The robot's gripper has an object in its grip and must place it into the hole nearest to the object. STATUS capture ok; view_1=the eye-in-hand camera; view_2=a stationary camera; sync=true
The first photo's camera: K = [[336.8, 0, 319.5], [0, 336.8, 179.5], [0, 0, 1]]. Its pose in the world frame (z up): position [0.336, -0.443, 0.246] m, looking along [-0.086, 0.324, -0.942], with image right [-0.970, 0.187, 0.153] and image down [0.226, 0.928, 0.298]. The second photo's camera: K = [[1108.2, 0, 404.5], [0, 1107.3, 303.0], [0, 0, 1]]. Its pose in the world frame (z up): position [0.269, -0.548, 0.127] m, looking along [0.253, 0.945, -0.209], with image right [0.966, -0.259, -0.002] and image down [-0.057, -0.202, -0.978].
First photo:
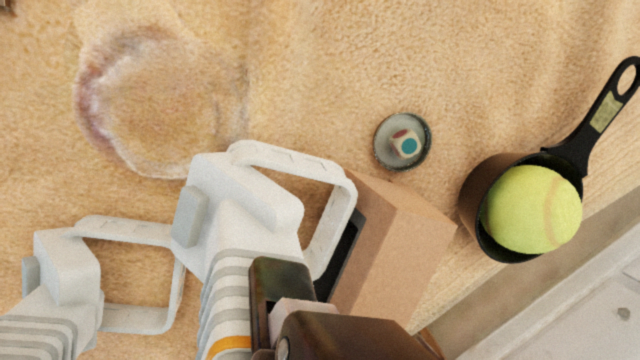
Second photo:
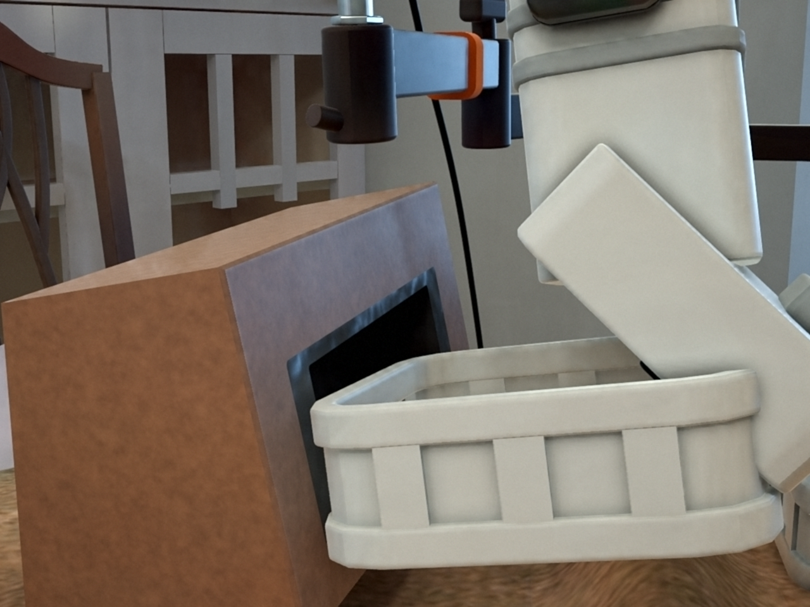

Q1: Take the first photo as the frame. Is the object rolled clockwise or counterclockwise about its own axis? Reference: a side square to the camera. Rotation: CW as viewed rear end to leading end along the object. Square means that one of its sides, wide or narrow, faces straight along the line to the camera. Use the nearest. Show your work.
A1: Across its leading end, its midline runs from [317, 264] to [352, 185]
Square to the camera, that would run from [325, 275] to [342, 179]
So it's rolled about 30° clockwise
Answer: clockwise
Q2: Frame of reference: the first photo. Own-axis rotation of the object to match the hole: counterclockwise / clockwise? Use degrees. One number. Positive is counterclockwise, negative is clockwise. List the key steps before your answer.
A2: Across its leading end, its midline runs from [317, 264] to [352, 185]
Matched to the hole, that would run from [318, 267] to [350, 182]
So it's rolled about 7° clockwise
Answer: 7
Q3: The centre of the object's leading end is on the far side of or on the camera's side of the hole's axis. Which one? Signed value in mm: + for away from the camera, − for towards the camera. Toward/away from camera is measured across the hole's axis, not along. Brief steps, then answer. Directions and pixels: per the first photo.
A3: The first photo: leading end at [333, 226], hole at [325, 271]
The second photo: leading end at [366, 446], hole at [389, 382]
Let g be the gap along the axis, d the offset away from the first photo's camera, and s the offset downward in the first photo
s ≈ -28.9 mm
In the first photo it looks -1.5 mm out along the axis: 0.87 g + 0.49 d + 0.04 s = -1.5
In the second photo it looks 12.1 mm across the axis (down is positive): 0.77 d - 0.64 s = 12.1
Solving: g = 4.3 mm, d = -8.3 mm
Answer: -8.3
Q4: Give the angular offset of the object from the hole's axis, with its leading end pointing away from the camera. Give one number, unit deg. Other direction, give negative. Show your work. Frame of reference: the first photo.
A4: If it were straight, the object would be seen about 60° from end-on
It's seen about 64° from end-on
Its rear end leans 64 - 60 = 4° away from the camera, so its leading end points towards the camera
Answer: -4
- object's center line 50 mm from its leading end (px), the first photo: [258, 212]
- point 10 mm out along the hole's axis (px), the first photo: [311, 269]
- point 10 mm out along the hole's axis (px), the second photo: [431, 377]
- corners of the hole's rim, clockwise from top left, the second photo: [308, 366], [427, 284], [448, 394], [339, 511]
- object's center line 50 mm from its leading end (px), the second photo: [621, 428]
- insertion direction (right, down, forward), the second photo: [-0.93, 0.13, 0.34]
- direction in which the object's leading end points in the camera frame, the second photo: [-0.95, 0.11, 0.28]
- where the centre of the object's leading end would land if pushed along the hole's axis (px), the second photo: [347, 448]
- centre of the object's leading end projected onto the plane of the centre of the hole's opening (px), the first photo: [339, 227]
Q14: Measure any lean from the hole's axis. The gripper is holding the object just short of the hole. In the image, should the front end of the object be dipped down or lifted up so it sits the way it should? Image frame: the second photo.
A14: down
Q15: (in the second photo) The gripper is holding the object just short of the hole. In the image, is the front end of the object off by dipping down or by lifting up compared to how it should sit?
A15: up
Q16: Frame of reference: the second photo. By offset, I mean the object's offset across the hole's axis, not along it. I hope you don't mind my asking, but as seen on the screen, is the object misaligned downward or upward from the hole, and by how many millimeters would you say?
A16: Downward, 12.8 mm
